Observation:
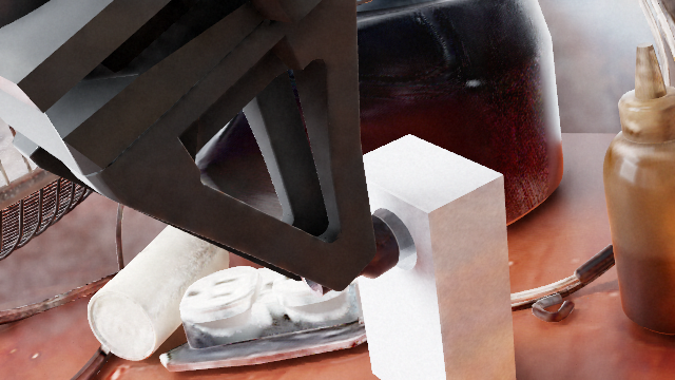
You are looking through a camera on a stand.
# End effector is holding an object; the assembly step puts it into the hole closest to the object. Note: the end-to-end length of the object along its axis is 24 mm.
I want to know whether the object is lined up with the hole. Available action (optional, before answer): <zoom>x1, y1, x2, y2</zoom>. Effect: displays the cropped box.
<zoom>310, 140, 470, 300</zoom>
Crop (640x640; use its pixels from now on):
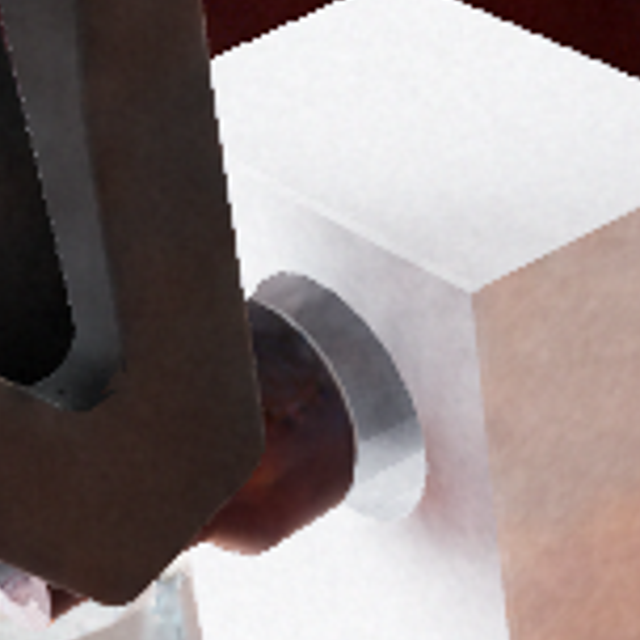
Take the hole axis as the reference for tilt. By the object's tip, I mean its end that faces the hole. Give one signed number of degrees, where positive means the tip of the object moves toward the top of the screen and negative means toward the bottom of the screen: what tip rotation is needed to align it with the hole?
-2
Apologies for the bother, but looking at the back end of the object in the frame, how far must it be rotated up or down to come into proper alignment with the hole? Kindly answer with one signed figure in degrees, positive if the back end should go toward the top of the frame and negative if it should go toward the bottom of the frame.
+2°
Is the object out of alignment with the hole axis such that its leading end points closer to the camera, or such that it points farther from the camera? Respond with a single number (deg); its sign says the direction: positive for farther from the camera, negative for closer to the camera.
-1
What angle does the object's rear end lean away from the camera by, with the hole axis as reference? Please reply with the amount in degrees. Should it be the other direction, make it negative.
1
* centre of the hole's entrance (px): (333,396)
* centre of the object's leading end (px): (293,392)
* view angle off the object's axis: 63°
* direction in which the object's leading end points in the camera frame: [0.80, -0.41, 0.44]
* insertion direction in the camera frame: [0.81, -0.38, 0.45]
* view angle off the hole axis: 61°
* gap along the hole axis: 3 mm
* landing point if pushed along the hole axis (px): (330,373)
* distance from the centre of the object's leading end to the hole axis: 2 mm
